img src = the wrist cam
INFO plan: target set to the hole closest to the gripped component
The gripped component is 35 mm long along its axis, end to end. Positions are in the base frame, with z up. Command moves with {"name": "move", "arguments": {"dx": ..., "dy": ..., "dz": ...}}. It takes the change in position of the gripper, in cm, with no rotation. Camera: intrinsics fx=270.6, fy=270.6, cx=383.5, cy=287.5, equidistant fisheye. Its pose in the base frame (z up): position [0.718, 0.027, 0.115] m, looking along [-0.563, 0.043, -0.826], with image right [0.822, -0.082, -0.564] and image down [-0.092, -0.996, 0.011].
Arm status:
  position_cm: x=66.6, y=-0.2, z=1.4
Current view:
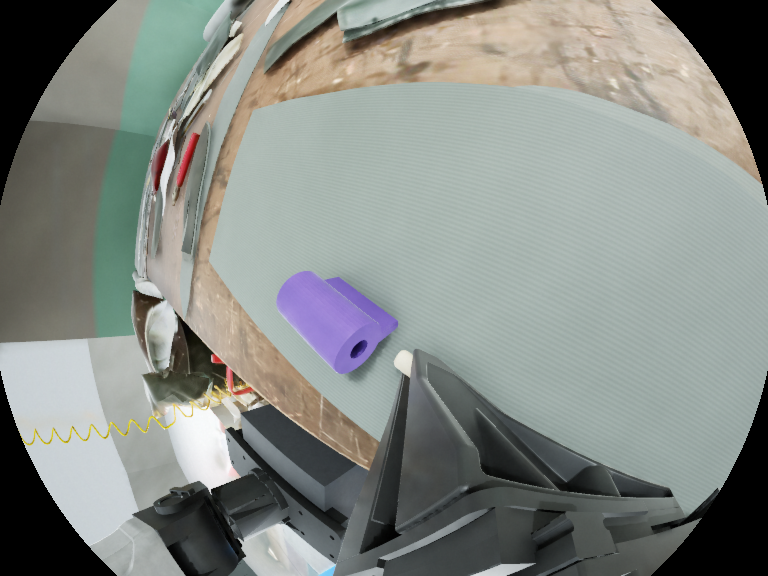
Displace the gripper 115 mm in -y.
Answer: {"name": "move", "arguments": {"dx": 0.0, "dy": -11.5, "dz": 0.0}}
